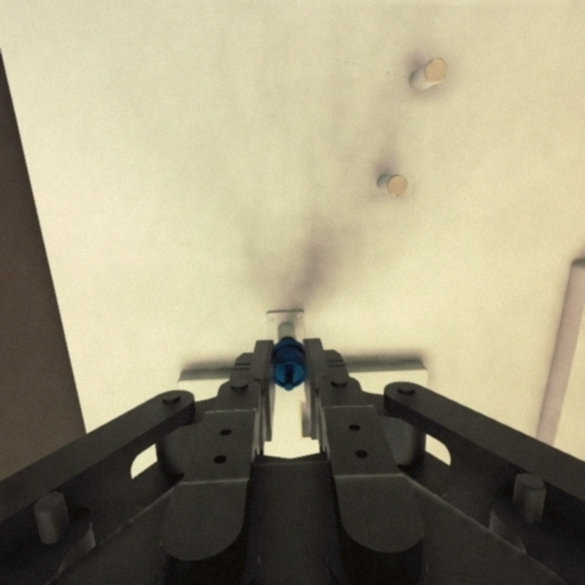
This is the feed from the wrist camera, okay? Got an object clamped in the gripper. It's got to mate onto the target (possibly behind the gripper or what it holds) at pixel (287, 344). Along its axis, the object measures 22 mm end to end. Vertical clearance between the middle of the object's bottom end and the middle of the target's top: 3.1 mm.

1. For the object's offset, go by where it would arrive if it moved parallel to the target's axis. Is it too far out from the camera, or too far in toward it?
Too far out from the camera, 2.0 mm.

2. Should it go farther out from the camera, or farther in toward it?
Farther in toward the camera, 2.0 mm.

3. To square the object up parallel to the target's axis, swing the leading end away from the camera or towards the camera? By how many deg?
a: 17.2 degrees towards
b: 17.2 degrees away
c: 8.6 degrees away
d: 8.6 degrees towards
c

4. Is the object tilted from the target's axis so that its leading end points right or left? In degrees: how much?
2.0 degrees right

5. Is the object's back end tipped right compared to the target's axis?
No

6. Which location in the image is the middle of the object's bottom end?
(288, 352)

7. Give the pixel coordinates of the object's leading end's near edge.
(287, 338)

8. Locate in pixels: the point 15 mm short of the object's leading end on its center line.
(289, 375)

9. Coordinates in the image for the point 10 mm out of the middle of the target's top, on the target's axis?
(288, 355)

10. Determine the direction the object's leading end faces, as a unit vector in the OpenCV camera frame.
[-0.02, -0.46, 0.89]

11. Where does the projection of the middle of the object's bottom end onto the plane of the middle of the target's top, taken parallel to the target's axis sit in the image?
(288, 348)

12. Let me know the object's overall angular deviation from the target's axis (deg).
8.8
